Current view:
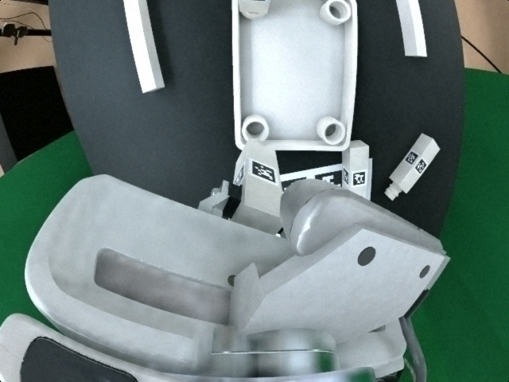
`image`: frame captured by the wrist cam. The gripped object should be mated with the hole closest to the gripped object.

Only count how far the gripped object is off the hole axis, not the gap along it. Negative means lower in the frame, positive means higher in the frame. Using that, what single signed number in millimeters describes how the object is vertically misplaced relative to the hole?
-11.5 mm
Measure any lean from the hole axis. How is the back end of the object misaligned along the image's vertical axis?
Tilted down
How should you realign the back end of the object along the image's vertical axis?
Tilt it up
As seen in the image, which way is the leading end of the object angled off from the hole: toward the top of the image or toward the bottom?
top
